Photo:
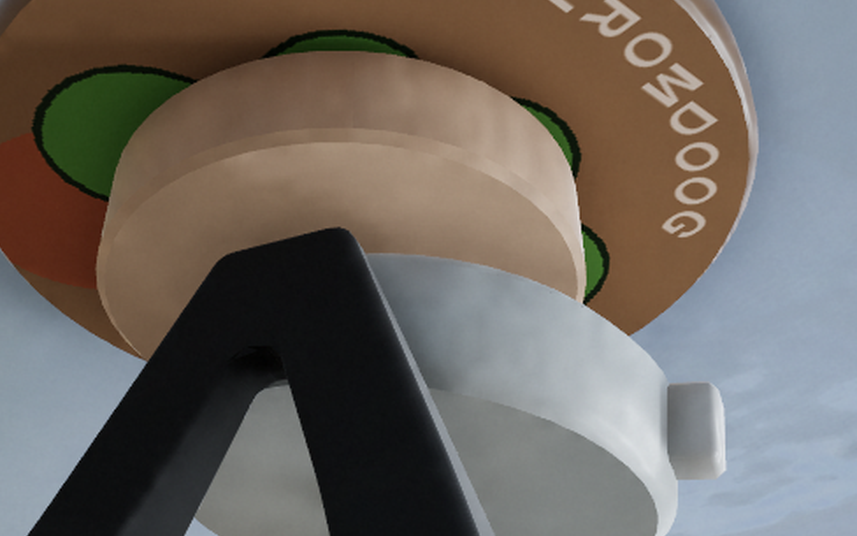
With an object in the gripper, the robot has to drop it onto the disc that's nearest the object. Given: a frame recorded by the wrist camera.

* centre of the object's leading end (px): (426, 382)
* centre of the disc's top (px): (344, 300)
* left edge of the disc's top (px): (95, 300)
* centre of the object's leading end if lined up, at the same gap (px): (342, 364)
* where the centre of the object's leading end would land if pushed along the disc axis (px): (425, 318)
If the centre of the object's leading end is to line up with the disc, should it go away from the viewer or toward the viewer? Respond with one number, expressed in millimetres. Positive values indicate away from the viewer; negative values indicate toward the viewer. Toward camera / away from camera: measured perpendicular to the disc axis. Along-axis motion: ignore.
-4
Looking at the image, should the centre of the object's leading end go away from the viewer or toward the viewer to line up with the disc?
toward
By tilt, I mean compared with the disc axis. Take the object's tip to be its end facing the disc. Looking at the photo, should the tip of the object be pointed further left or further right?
It should be pointed further left.
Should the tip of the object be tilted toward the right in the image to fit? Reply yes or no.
no
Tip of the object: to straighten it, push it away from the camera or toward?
Away
